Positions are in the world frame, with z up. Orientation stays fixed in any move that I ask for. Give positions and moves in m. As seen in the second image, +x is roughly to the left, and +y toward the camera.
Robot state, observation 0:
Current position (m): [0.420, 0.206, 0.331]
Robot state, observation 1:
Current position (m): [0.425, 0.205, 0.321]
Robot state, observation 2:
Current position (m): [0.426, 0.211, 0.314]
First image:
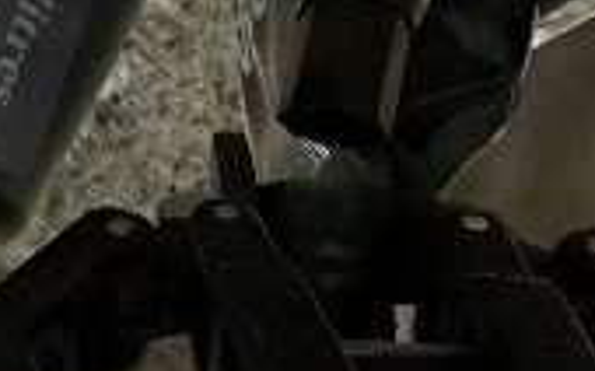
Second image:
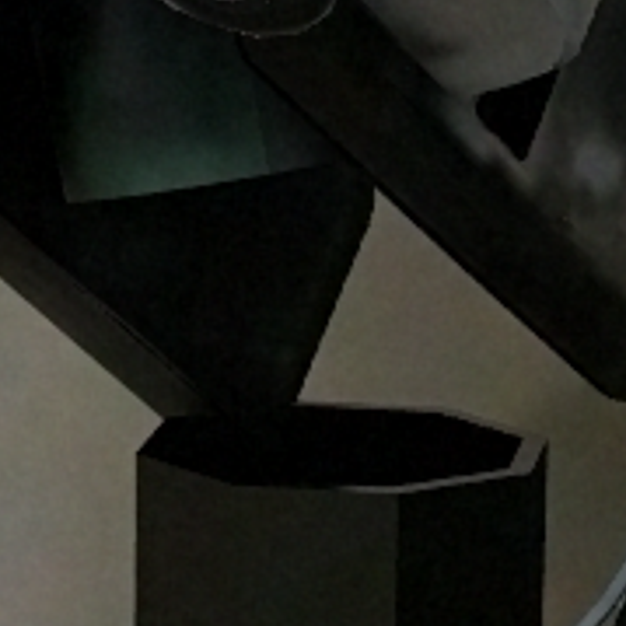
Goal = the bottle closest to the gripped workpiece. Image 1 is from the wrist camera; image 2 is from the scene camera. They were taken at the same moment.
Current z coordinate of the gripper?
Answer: 0.314 m
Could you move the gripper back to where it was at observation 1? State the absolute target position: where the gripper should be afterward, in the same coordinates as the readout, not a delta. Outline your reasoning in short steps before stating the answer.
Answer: Now at [0.426, 0.211, 0.314]
Move by [-0.001, -0.006, 0.007]
x: 0.426 - 0.001 = 0.425
y: 0.211 - 0.006 = 0.205
z: 0.314 + 0.007 = 0.321
Answer: [0.425, 0.205, 0.321]
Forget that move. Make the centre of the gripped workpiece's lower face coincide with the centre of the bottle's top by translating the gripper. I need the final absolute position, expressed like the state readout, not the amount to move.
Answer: [0.425, 0.208, 0.296]
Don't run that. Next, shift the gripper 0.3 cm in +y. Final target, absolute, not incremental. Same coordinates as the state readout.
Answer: [0.426, 0.214, 0.314]
